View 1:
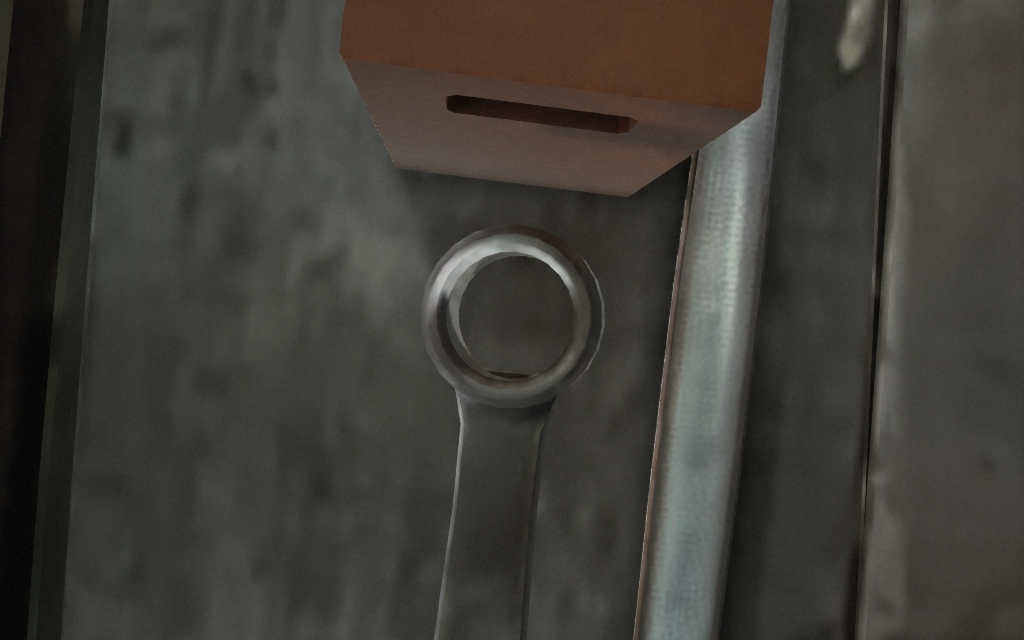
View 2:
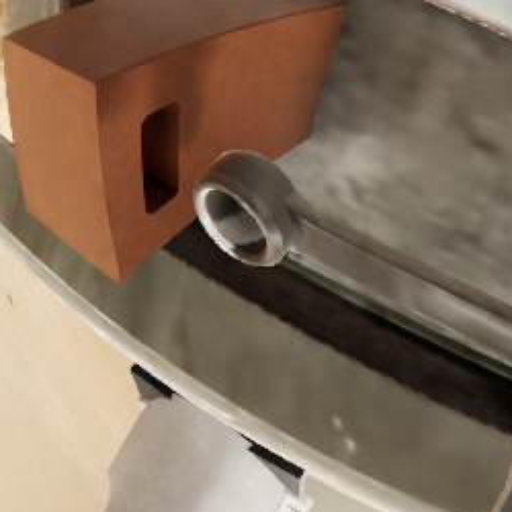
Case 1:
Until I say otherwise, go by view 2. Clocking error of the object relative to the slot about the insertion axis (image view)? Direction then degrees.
CCW 11.6 deg

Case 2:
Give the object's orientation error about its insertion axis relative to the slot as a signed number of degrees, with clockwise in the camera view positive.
-11.6°
